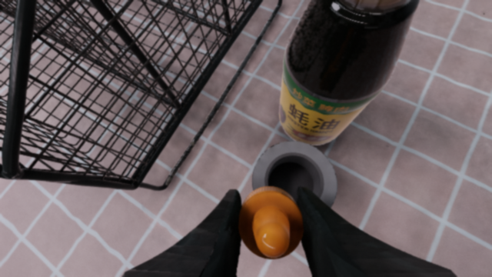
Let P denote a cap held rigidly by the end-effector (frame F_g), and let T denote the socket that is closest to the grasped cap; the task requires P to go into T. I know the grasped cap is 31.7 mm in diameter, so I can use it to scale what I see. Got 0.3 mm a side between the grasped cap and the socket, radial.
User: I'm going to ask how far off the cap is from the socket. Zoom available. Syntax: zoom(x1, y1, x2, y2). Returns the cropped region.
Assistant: zoom(170, 67, 380, 277)
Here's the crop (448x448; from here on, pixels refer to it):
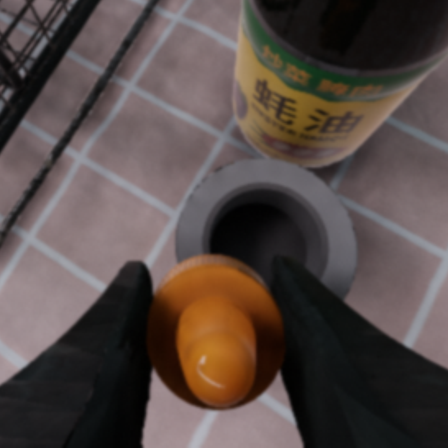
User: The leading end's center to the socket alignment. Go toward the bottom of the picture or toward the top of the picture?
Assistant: up
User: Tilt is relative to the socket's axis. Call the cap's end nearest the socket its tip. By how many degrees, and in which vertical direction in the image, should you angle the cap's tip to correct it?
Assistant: 8.2° down
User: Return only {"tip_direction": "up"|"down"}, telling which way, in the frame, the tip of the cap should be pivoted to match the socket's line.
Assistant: {"tip_direction": "down"}
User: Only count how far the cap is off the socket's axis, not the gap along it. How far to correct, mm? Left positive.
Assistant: -15.7 mm
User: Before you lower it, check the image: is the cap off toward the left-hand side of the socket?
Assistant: Yes
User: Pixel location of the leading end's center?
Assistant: (212, 318)
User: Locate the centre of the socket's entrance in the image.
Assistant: (264, 243)
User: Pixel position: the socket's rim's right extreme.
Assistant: (321, 242)
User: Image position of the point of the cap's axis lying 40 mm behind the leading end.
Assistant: (217, 366)
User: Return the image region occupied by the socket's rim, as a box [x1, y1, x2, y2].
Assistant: [209, 189, 321, 301]
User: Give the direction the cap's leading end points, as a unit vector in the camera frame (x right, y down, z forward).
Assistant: [0.09, 0.15, 0.98]
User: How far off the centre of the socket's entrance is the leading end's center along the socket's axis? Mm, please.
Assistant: Can't tell exactly when looking along the axis: probably 6 to 21 mm. A look from the side would settle it.
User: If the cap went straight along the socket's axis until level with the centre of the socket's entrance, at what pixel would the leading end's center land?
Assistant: (212, 315)
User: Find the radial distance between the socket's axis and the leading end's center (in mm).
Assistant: 25.5 mm
